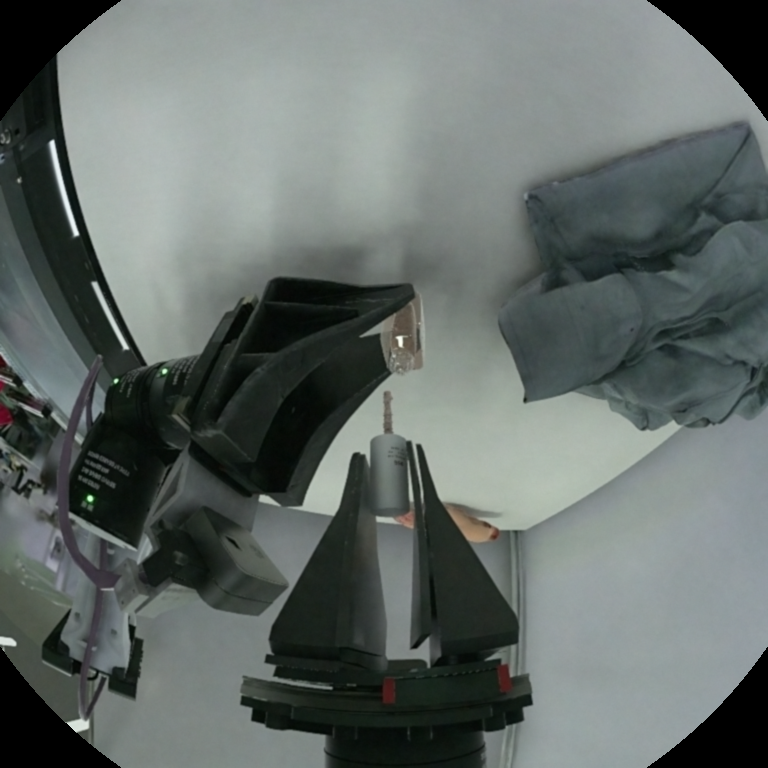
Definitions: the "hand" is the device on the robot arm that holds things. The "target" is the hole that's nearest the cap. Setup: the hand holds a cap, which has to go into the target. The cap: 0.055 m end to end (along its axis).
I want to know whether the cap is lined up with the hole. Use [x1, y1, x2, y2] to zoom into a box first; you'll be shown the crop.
[360, 320, 480, 440]
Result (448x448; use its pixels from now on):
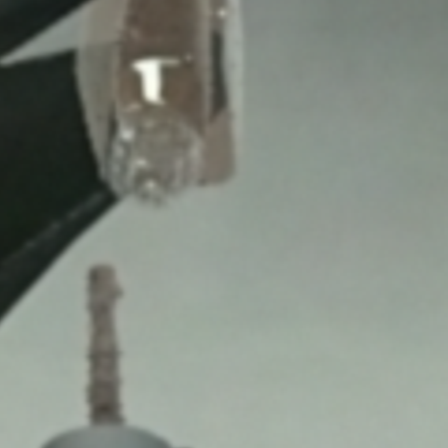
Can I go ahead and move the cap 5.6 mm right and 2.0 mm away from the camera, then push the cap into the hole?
Not yet. Tilt the cap's back end 5° left, pivoting on its leading end. Then make that move, and guide it straight in.
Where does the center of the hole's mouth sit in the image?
(154, 186)
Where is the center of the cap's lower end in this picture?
(102, 267)
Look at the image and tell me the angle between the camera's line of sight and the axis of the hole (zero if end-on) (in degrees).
48°
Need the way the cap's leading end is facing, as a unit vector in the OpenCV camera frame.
[-0.01, -0.79, 0.62]
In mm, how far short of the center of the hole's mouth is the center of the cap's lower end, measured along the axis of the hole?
15.3 mm
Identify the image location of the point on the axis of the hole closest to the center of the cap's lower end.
(148, 281)
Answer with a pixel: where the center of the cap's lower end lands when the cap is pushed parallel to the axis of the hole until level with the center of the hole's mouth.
(111, 172)
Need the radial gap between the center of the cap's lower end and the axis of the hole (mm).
5.9 mm
